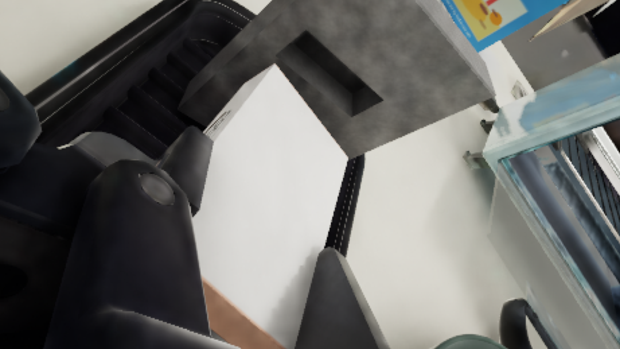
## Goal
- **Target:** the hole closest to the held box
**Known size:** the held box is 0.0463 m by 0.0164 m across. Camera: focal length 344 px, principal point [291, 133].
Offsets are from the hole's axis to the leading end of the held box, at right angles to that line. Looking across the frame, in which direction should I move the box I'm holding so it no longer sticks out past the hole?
To the right.
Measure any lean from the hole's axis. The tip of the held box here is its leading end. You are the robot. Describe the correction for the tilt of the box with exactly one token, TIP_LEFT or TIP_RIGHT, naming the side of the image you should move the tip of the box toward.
TIP_LEFT
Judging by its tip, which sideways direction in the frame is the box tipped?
Right
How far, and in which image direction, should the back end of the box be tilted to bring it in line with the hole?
10.4° to the right
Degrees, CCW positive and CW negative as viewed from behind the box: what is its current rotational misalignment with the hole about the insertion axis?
-5.1°
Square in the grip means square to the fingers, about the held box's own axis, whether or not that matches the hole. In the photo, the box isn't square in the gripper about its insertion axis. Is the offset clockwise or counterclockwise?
Clockwise
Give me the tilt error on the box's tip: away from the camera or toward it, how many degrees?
Away from the camera, 13.2°
